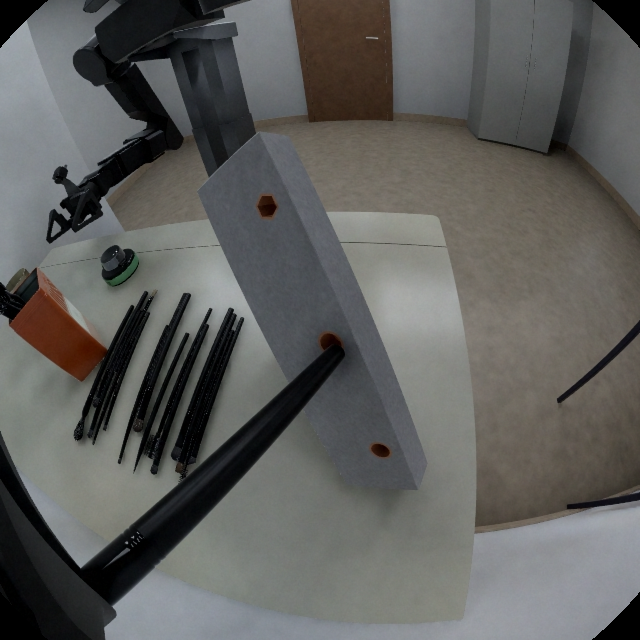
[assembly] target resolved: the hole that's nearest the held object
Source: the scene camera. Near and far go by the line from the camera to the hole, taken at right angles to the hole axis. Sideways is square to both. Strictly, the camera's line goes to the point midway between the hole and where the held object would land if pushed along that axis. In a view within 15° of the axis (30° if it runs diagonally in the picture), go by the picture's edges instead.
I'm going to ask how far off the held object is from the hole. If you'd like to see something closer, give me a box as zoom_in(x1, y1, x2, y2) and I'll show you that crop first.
zoom_in(290, 300, 390, 400)
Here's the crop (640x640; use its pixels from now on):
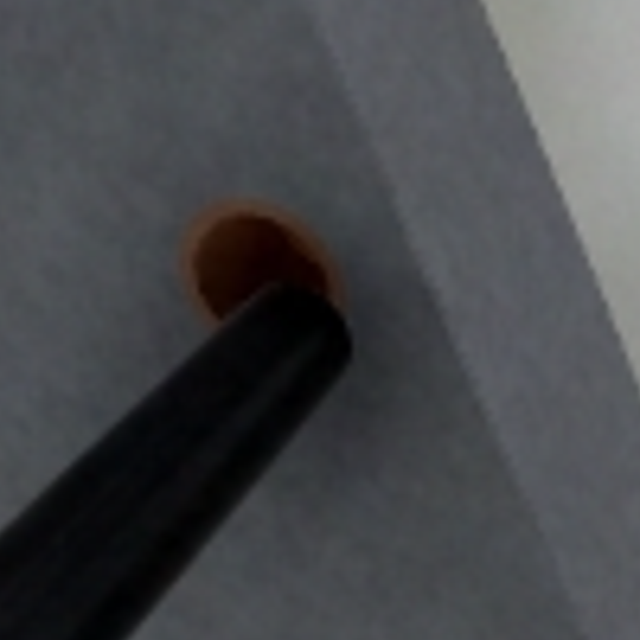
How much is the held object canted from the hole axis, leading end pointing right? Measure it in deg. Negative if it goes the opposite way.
0
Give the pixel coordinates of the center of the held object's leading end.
[304, 329]
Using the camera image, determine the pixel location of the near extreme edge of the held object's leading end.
[336, 296]
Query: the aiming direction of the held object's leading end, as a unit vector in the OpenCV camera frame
[0.49, -0.41, 0.77]
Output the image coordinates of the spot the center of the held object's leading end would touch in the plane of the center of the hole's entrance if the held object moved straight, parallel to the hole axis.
[309, 323]
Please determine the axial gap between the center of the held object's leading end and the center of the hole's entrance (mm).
1
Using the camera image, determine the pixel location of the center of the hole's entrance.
[261, 283]
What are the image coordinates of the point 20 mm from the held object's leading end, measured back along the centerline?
[170, 472]
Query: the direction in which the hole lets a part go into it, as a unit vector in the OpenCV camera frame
[0.49, -0.40, 0.78]
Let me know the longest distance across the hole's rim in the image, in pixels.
154
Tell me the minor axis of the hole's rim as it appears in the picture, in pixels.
117
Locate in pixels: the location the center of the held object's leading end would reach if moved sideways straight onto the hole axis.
[255, 289]
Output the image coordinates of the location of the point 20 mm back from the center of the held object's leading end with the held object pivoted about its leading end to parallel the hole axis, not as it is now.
[173, 471]
